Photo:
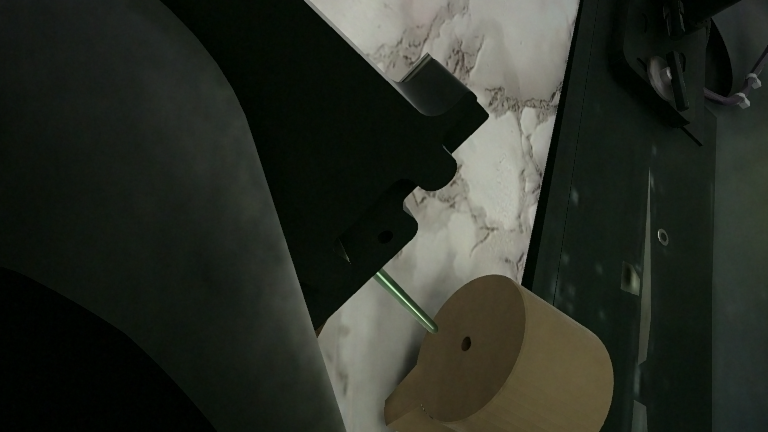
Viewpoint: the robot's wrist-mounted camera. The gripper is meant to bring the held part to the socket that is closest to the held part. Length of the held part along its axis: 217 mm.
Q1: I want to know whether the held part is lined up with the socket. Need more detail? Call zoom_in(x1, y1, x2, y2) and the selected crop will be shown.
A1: zoom_in(380, 250, 560, 430)
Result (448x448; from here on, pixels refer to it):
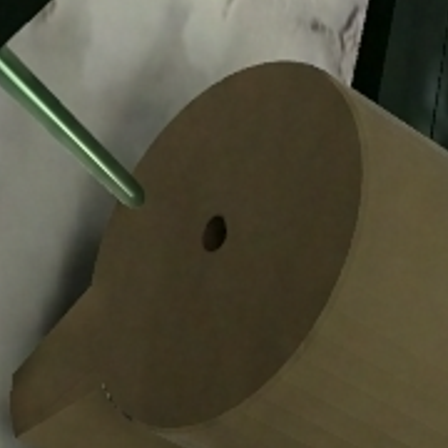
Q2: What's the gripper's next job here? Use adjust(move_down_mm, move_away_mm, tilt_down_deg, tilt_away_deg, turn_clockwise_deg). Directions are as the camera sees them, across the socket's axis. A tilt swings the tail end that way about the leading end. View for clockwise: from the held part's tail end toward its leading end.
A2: adjust(-1.0, 7.2, 13, -9, 0)
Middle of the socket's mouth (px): (214, 234)
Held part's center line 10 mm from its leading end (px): (77, 143)
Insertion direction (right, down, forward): [0.78, 0.50, 0.36]
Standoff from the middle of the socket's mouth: 15 mm
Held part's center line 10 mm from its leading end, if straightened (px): (71, 163)
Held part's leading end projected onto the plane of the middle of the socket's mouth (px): (243, 260)
